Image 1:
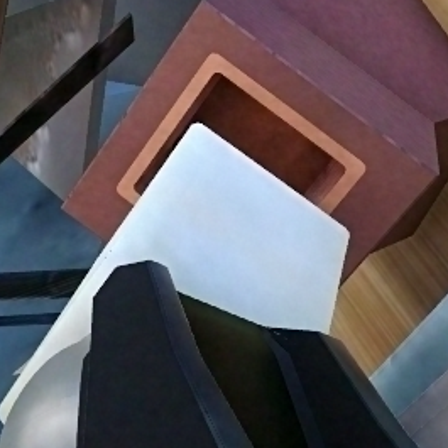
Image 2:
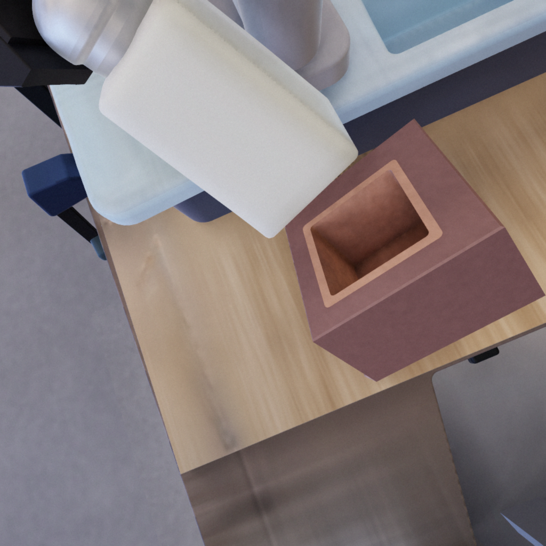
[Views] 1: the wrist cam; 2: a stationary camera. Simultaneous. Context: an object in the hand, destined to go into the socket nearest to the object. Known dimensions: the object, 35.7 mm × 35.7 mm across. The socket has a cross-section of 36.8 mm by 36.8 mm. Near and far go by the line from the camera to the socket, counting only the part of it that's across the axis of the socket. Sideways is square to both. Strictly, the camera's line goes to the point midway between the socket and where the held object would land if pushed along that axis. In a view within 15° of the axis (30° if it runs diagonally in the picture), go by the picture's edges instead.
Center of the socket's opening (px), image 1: (236, 179)
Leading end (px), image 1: (221, 245)
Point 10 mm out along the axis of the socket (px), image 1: (226, 195)
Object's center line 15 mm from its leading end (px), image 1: (207, 275)
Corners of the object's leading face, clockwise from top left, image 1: (198, 118), (351, 229), (243, 366), (98, 259)
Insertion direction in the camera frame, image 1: [0.21, -0.25, 0.95]
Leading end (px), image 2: (302, 169)
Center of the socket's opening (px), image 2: (361, 230)
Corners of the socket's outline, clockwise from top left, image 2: (309, 227), (389, 168), (430, 233), (331, 297)
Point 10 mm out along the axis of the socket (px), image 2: (345, 214)
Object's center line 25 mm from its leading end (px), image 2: (239, 120)
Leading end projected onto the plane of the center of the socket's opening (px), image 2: (356, 224)
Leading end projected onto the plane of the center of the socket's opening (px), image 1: (252, 187)
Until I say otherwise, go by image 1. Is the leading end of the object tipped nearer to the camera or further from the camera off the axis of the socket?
Further
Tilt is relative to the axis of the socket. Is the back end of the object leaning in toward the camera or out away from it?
toward
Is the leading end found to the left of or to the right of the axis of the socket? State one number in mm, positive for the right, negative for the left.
4
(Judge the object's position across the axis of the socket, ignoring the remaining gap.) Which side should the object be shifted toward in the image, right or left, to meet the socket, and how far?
Left, 4 mm
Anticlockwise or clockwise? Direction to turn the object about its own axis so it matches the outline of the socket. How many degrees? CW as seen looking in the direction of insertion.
1° clockwise
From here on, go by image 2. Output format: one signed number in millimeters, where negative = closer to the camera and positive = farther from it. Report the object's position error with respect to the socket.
4
